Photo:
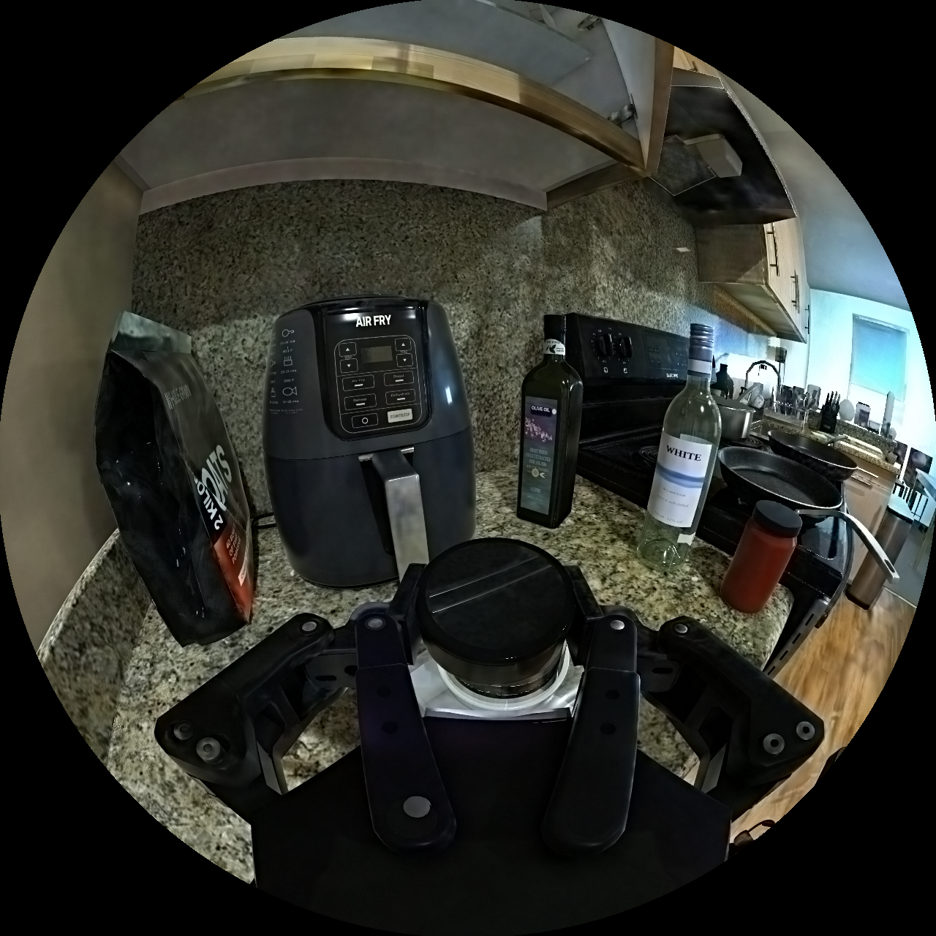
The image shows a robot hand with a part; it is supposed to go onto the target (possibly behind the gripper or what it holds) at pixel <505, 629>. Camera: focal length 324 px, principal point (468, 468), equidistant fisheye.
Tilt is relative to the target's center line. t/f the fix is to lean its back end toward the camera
false
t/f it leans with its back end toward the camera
true
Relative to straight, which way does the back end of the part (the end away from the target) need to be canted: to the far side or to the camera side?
Far side
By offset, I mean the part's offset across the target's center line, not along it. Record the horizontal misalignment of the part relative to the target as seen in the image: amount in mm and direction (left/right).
4.7 mm left
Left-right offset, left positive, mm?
4.7 mm
